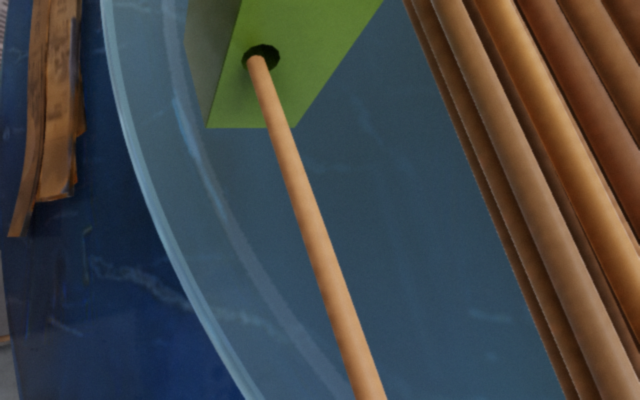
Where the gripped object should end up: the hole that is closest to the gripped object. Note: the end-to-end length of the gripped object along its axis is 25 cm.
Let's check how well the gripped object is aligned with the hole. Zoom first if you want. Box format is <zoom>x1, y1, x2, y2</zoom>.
<zoom>210, 10, 360, 160</zoom>
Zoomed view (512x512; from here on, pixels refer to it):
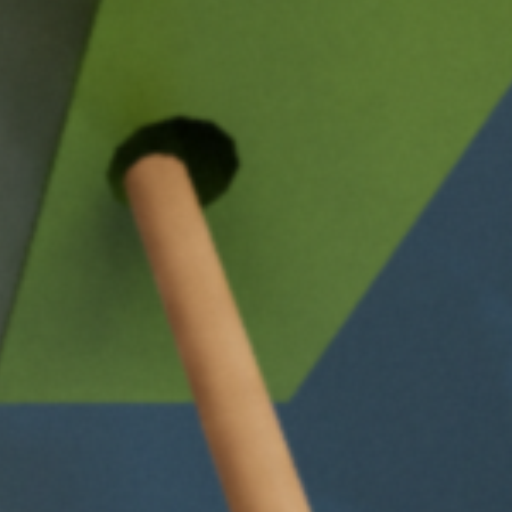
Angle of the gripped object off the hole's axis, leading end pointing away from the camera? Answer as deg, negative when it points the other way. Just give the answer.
-2
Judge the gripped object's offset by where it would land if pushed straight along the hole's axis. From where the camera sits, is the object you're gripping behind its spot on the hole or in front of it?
In front
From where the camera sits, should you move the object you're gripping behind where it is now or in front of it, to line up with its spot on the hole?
Behind
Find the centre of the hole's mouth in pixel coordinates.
(174, 170)
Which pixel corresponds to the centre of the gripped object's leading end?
(152, 171)
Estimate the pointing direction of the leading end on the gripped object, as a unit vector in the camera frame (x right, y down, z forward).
[-0.33, -0.92, 0.22]
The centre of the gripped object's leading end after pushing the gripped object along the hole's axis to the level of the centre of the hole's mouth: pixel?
(146, 152)
